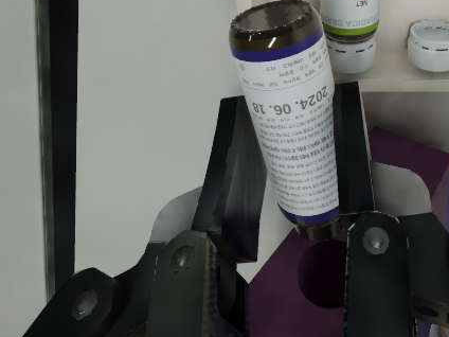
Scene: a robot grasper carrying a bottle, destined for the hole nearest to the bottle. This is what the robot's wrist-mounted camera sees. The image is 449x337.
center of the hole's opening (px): (331, 271)
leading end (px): (322, 215)
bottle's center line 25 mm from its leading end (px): (306, 154)
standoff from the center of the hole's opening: 30.3 mm
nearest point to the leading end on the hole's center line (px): (329, 212)
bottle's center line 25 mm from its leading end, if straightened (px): (318, 157)
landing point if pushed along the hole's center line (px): (325, 274)
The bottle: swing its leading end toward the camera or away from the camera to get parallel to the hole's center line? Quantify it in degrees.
4° away
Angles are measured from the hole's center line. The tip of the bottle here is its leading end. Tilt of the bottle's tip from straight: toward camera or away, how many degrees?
Toward, 4°
